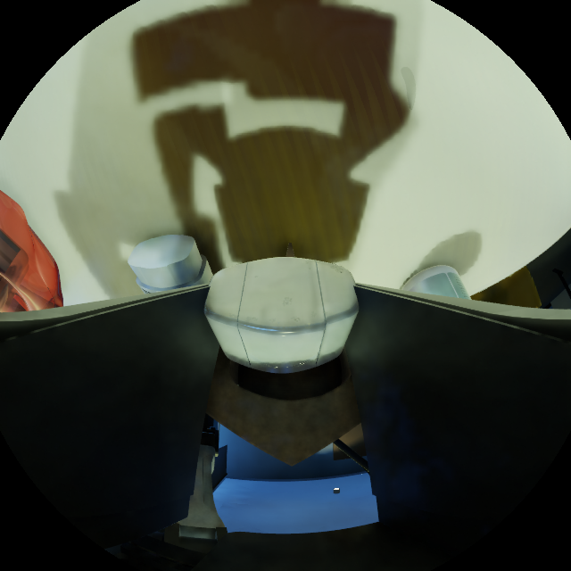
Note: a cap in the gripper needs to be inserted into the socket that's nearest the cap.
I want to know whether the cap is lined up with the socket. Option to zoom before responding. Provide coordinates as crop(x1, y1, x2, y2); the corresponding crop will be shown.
crop(170, 240, 410, 480)
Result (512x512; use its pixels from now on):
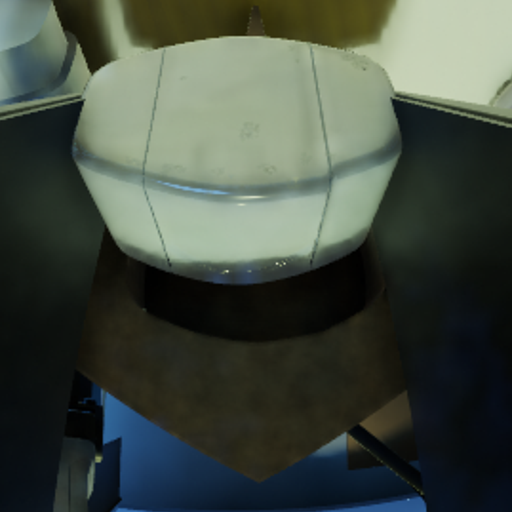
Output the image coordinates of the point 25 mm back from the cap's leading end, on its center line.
[235, 108]
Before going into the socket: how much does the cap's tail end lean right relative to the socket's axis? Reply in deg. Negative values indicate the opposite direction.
-1
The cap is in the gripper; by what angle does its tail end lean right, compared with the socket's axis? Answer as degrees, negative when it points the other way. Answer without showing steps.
-1
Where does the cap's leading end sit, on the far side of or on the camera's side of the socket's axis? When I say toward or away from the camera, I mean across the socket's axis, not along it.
Far side
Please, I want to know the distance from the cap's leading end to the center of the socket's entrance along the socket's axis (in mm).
4.1 mm
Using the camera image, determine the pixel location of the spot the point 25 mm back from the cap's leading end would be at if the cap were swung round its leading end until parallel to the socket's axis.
[237, 125]
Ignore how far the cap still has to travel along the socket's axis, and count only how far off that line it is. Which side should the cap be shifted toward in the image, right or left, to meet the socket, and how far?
Right, 3.2 mm
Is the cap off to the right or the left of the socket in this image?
The left
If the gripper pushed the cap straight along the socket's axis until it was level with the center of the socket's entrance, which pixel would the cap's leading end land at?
[240, 213]
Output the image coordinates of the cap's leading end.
[239, 204]
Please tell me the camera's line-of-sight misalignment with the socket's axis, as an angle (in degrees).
19°
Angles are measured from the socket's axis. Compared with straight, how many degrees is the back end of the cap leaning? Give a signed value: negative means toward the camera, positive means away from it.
+6°
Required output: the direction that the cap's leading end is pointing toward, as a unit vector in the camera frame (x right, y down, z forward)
[0.01, 0.70, 0.72]
